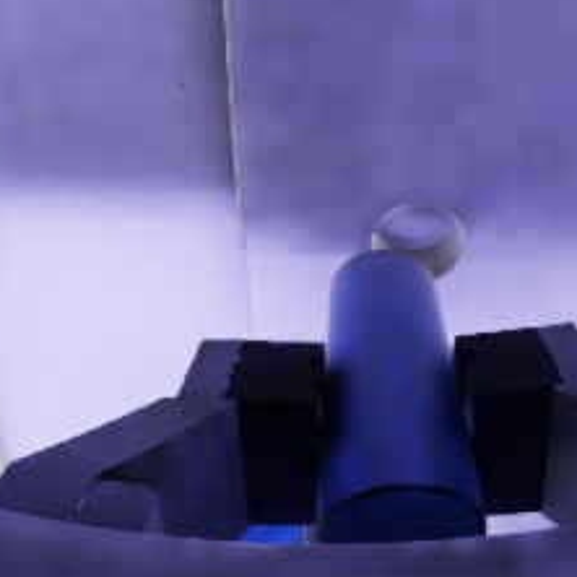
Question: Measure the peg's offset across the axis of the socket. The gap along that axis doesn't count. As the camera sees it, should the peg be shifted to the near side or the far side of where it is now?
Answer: the far side
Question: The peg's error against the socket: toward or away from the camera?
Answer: Toward
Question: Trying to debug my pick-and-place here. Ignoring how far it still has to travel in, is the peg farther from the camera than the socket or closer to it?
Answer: Closer
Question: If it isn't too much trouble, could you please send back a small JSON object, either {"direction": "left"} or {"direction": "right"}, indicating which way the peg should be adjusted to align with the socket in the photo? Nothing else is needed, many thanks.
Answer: {"direction": "right"}
